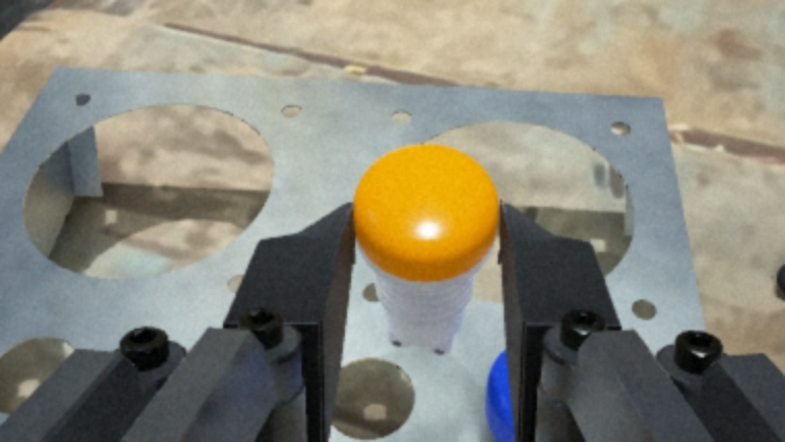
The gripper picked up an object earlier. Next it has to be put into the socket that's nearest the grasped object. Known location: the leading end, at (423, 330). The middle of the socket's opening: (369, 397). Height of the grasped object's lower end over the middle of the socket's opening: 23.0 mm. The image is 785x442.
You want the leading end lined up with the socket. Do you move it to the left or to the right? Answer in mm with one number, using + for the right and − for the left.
-13
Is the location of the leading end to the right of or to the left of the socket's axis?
right
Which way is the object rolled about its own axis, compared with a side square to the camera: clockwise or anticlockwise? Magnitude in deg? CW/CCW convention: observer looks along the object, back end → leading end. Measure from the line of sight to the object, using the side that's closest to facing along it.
clockwise, 11°
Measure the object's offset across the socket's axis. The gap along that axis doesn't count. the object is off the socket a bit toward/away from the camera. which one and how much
away, 1 mm
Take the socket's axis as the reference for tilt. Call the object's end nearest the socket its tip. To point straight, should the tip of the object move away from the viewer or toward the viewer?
toward
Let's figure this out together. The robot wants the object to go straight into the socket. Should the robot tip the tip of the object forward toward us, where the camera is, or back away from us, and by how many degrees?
Forward toward us, 6 degrees.
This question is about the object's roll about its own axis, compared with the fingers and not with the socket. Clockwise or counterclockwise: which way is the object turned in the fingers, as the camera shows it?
clockwise
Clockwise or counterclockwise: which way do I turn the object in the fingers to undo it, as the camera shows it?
counterclockwise
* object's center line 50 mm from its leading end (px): (426, 190)
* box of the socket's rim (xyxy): [323, 358, 414, 440]
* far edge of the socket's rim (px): (368, 357)
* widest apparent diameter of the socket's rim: 92 px
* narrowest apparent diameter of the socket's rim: 82 px
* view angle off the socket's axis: 32°
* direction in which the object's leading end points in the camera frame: [-0.02, 0.71, 0.70]
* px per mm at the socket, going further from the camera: 3.8
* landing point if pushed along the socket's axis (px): (423, 390)
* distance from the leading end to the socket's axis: 13 mm
